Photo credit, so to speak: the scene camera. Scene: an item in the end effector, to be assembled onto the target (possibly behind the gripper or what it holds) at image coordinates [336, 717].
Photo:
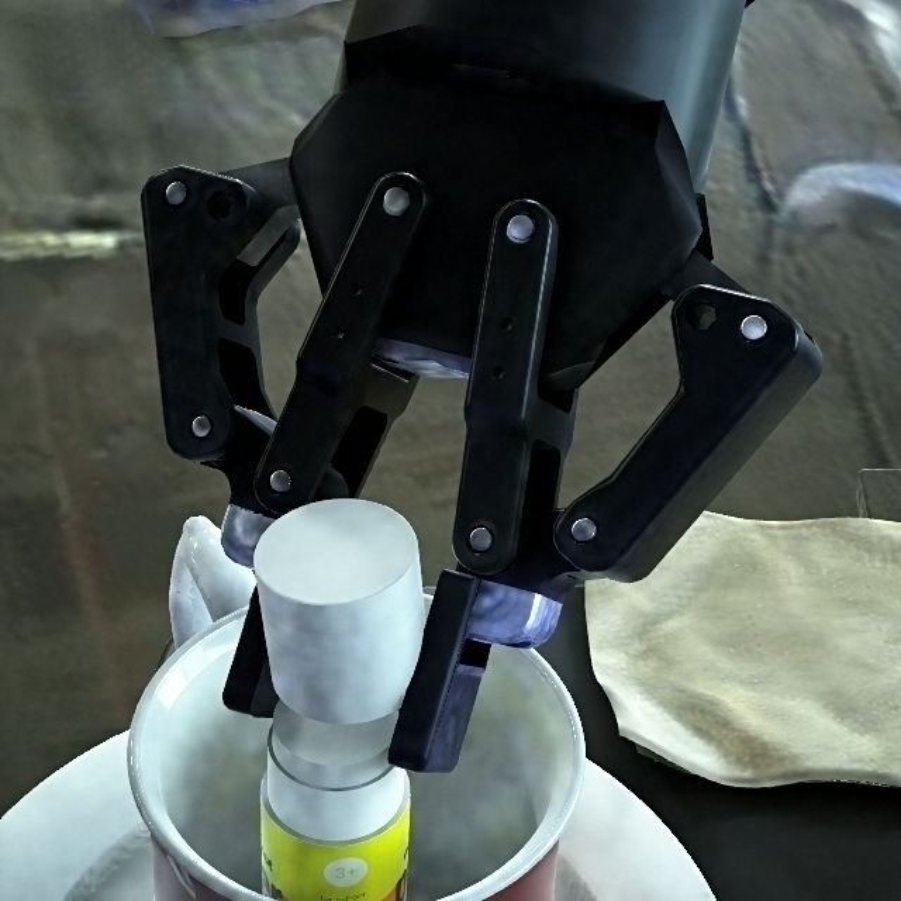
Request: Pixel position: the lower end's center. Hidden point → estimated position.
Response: [351, 668]
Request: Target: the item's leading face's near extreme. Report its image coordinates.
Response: [350, 724]
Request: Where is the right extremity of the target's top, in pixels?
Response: [400, 717]
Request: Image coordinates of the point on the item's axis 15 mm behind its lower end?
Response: [343, 609]
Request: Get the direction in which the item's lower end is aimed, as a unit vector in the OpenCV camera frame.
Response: [0.07, 0.79, 0.61]
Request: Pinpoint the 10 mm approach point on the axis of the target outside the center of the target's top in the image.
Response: [336, 680]
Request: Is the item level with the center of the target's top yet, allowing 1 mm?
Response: No
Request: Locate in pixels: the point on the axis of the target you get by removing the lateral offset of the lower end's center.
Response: [336, 673]
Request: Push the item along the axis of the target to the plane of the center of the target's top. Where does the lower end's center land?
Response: [350, 712]
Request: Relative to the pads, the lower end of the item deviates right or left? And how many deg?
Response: 2° right
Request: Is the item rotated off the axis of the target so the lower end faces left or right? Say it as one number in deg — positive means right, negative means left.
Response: 6
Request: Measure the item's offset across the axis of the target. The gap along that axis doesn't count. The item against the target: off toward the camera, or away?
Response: away
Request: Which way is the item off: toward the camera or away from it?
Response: Away from the camera, 1.4 mm.
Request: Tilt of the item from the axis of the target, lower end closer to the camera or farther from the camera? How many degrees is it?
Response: 1° closer
